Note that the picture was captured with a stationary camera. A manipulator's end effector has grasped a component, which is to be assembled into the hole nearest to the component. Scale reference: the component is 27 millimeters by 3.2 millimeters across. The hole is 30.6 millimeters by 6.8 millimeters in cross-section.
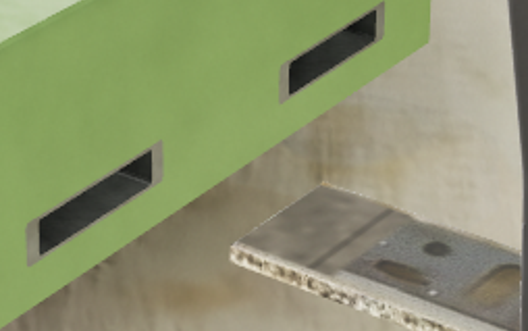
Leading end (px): (277, 220)
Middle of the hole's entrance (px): (97, 201)
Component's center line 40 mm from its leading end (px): (495, 299)
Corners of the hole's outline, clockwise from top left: (38, 220), (151, 149), (152, 184), (39, 256)
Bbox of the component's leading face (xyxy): [228, 180, 323, 262]
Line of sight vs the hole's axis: 57°
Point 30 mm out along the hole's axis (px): (244, 254)
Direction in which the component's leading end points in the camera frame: [-0.83, -0.26, 0.49]
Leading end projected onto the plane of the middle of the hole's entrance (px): (113, 163)
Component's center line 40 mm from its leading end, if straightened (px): (495, 295)
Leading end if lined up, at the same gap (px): (261, 260)
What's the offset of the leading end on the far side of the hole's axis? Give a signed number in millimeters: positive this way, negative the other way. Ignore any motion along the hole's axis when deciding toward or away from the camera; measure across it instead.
0.8
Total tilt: 1°
